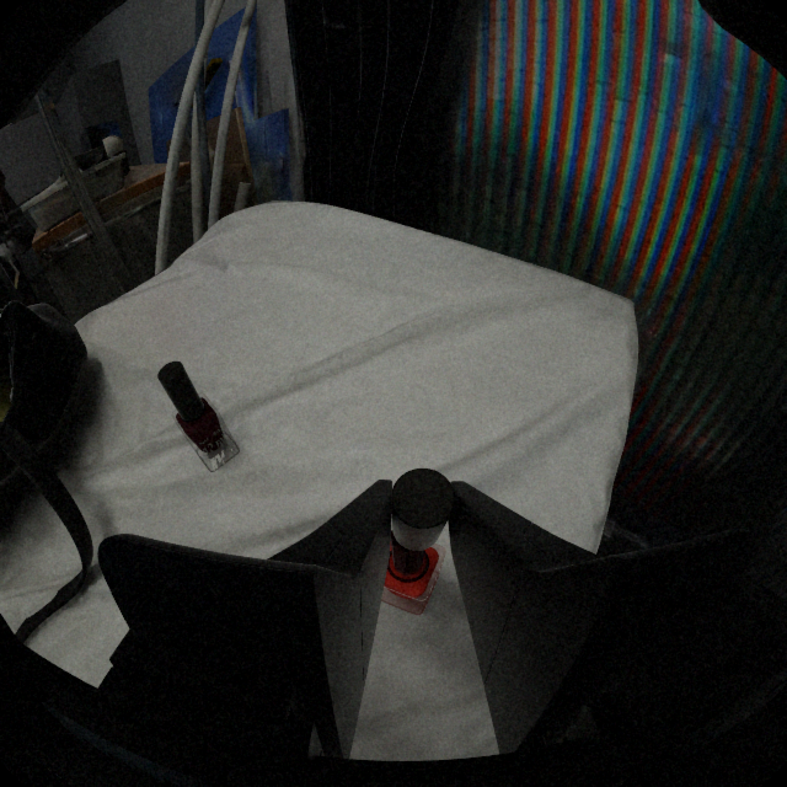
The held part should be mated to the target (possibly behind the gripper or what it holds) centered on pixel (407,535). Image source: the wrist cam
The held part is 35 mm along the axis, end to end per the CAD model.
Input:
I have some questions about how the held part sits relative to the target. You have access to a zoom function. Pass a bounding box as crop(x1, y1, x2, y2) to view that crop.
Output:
crop(330, 420, 500, 590)
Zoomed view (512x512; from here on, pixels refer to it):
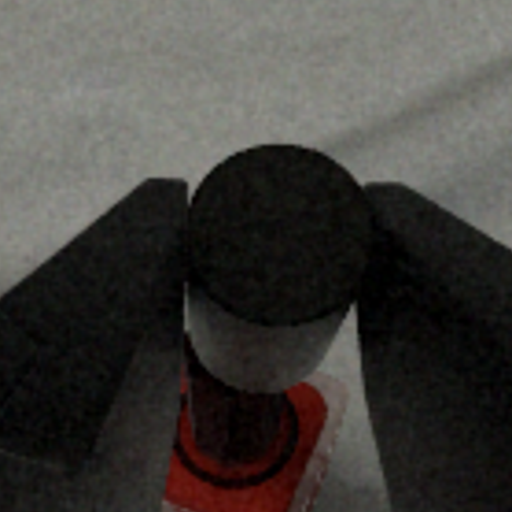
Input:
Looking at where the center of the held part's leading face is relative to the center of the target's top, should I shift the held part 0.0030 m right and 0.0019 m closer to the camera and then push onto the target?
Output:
Not yet. That move goes the wrong way. Tilt the held part's tail end 10° farther from the camera, pivoting on its leading end. Move the held part 0.0030 m left and 0.0019 m closer to the camera. Then slide it straight on.
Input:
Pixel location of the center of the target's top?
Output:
(234, 347)
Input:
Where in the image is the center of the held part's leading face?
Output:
(261, 322)
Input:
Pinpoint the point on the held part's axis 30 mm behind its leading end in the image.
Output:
(277, 246)
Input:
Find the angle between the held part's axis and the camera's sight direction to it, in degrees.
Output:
13°
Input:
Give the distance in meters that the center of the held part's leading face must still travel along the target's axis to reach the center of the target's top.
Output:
0.0036 m
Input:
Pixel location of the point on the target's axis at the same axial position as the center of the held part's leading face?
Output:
(235, 336)
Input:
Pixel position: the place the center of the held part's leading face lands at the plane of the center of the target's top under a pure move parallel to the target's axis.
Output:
(260, 333)
